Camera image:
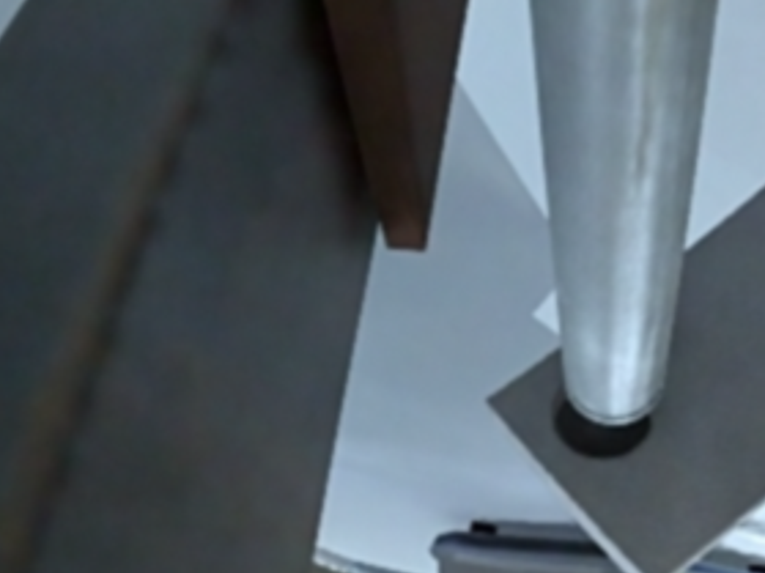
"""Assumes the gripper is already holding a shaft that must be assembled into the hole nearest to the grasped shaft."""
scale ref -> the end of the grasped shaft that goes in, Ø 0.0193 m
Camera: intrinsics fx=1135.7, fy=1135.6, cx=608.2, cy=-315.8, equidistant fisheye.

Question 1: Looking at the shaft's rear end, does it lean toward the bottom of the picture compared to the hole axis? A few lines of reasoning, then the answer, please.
Leading end at [614, 381]
50 mm back along its center line: [616, 293]
If it were straight, that would be at [617, 301]
The difference has a component of 7.4 px toward the top of the picture
At about 5.64 px/mm, that's 7.4 / 5.64 = 1.3 mm
Its rear end leans asin(1.3 / 50) = 1° that way, so its leading end points toward the bottom of the picture
Answer: no

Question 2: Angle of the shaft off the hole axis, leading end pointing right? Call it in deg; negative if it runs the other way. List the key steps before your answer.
Leading end at [614, 381]
50 mm back along its center line: [616, 293]
If it were straight, that would be at [617, 301]
The difference has a component of 1.1 px left
At about 6.29 px/mm, that's 1.1 / 6.29 = 0.2 mm
Its rear end leans asin(0.2 / 50) = 0° that way
Answer: 0

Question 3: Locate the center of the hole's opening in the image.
[602, 411]

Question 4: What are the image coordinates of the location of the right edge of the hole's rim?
[654, 411]

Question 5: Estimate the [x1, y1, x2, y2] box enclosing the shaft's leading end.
[565, 337, 663, 425]

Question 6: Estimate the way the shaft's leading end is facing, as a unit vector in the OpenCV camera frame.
[0.00, 0.79, 0.61]

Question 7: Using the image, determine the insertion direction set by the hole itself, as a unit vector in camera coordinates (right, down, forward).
[-0.01, 0.77, 0.63]

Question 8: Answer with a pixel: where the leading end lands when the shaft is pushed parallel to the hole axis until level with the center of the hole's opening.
[613, 404]
